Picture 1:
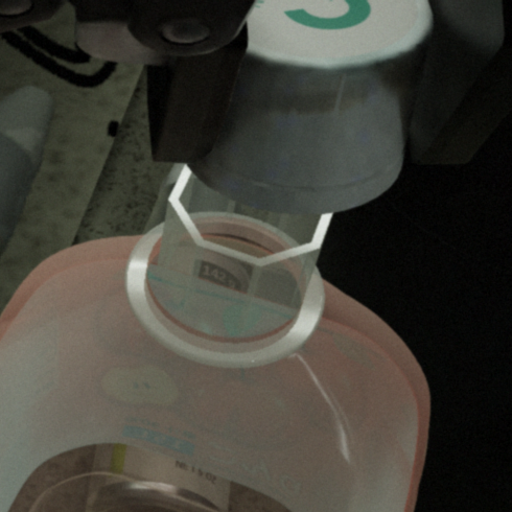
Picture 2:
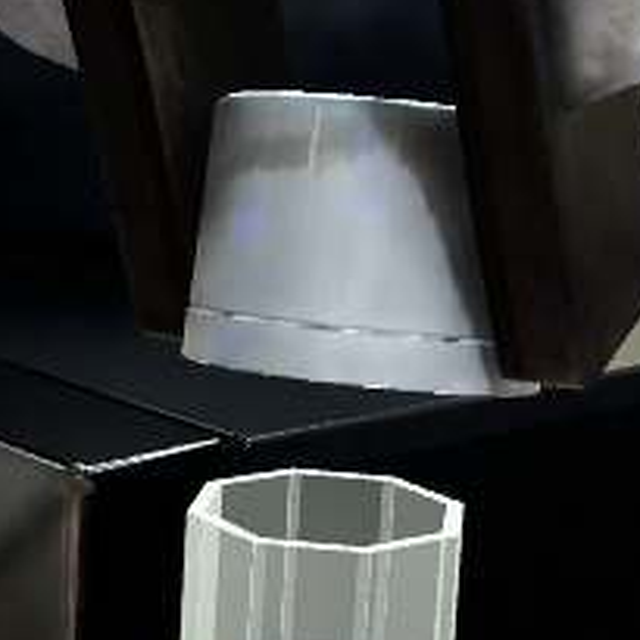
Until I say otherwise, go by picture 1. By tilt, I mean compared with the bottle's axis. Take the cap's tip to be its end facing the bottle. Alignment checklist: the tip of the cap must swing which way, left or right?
left
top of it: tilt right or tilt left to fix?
right
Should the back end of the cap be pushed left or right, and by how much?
Right, 5°
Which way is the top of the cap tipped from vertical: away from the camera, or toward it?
away
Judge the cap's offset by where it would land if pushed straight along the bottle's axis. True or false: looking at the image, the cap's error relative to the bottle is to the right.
True
